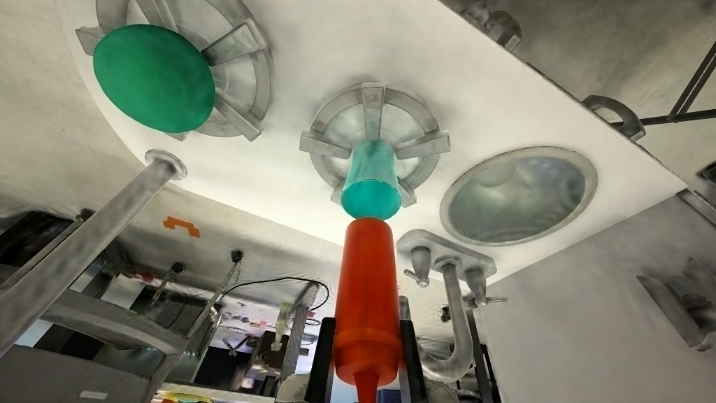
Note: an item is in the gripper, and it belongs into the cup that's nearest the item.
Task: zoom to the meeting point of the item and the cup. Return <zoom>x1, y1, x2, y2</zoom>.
<zoom>200, 23, 580, 403</zoom>
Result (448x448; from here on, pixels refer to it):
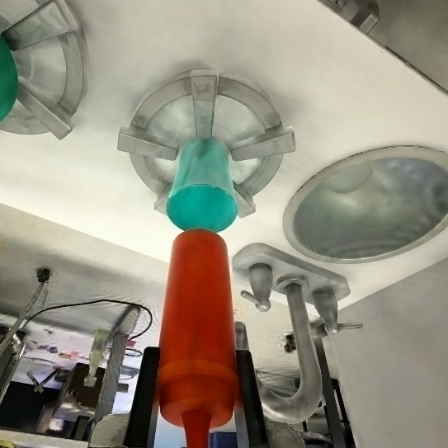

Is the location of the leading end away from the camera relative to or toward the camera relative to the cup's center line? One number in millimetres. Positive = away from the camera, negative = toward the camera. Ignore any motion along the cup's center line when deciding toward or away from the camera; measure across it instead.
6.0

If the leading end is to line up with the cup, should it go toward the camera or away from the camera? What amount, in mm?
6.0 mm toward

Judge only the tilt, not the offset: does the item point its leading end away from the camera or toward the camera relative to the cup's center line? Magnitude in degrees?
7.3° away

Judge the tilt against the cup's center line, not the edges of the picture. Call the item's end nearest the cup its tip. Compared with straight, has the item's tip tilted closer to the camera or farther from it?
Farther from the camera.

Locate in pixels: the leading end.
[199, 248]

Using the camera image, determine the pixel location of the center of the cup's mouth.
[201, 211]

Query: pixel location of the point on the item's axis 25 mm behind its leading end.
[197, 279]

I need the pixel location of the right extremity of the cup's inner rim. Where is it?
[235, 213]

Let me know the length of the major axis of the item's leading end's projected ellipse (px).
55

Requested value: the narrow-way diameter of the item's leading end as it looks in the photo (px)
39

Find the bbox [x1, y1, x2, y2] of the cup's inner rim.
[168, 186, 235, 233]

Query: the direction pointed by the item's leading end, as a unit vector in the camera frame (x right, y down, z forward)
[0.08, -0.61, 0.79]

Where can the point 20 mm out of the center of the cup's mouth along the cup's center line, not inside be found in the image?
[200, 234]

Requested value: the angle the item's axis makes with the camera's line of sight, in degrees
44.9

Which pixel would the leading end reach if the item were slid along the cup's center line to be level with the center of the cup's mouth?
[201, 218]

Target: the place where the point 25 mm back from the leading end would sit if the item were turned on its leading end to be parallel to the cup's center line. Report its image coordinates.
[197, 282]
